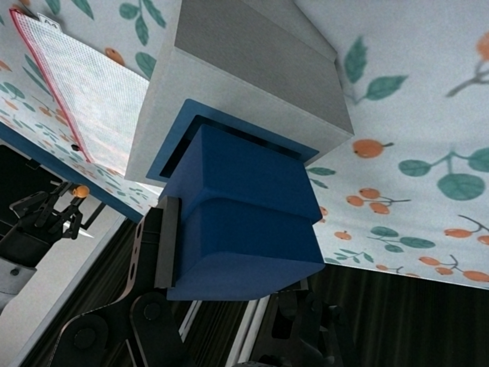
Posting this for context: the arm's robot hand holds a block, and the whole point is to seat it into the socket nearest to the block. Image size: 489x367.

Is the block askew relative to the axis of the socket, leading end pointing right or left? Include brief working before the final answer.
Leading end at x=228, y=179
50 mm back along its center line: x=238, y=263
If it were straight, that would be at x=227, y=268
The difference has a component of 10.2 px right
At about 2.09 px/mm, that's 10.2 / 2.09 = 4.9 mm
Its tail end leans asin(4.9 / 50) = 6° that way, so its leading end points left
=> left
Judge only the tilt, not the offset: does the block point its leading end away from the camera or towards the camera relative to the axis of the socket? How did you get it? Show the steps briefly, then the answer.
If it were straight, the block would be seen about 61° from end-on
It's seen about 52° from end-on
Its tail end leans 61 - 52 = 9° towards the camera, so its leading end points away from the camera
=> away
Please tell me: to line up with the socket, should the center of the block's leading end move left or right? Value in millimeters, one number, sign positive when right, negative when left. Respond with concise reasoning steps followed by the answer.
Leading end at x=228, y=179, socket at x=226, y=165
Gap along the axis ≈ 9.3 mm
Pushed straight in, it lands at x=228, y=166
Its miss has a component of 2.3 px right
Scale that way ≈ 1.66 px/mm
Offset = 2.3 / 1.66 = 1.4 mm
=> -1.4
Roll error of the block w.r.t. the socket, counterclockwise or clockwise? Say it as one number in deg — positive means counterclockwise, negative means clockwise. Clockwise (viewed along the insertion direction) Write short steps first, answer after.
Across its leading end, its midline runs from x=176, y=165 to x=270, y=191
Matched to the socket, that would run from x=176, y=166 to x=271, y=190
So it's rolled about 2° clockwise
=> -2
